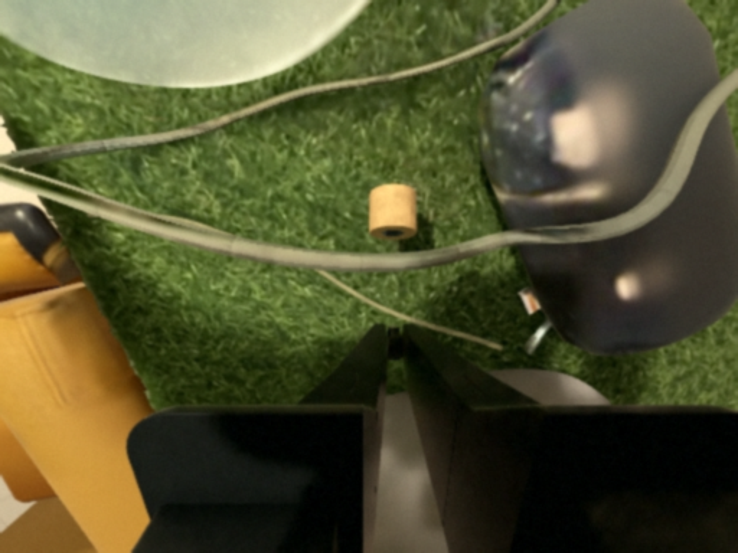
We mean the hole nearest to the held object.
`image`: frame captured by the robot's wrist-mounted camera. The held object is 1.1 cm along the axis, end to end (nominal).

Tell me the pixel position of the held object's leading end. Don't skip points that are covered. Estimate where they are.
[393, 326]

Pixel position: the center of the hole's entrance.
[392, 233]

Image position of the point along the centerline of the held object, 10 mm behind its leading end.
[393, 352]

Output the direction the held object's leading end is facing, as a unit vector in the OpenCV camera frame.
[0.01, -0.99, -0.12]

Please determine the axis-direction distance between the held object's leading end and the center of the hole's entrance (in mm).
37.2

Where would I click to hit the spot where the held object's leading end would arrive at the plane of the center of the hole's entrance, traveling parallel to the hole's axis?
[393, 230]

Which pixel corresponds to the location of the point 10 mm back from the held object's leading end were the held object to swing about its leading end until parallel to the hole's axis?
[393, 354]

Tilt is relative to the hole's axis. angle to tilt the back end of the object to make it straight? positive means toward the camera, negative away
+15°

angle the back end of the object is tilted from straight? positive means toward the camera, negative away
-15°

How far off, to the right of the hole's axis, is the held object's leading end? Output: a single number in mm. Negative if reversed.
+0.4
